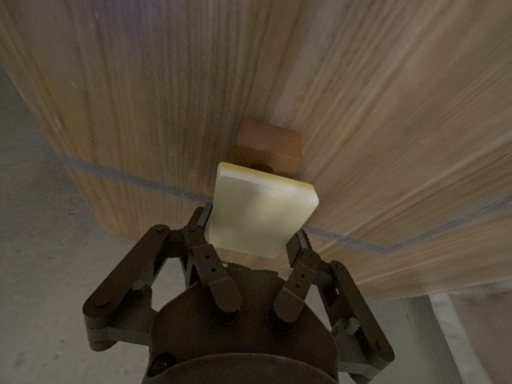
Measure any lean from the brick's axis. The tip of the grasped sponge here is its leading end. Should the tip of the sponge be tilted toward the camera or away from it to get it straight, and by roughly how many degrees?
Toward the camera, 2.5°
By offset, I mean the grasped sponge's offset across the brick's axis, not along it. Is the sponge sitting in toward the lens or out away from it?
out
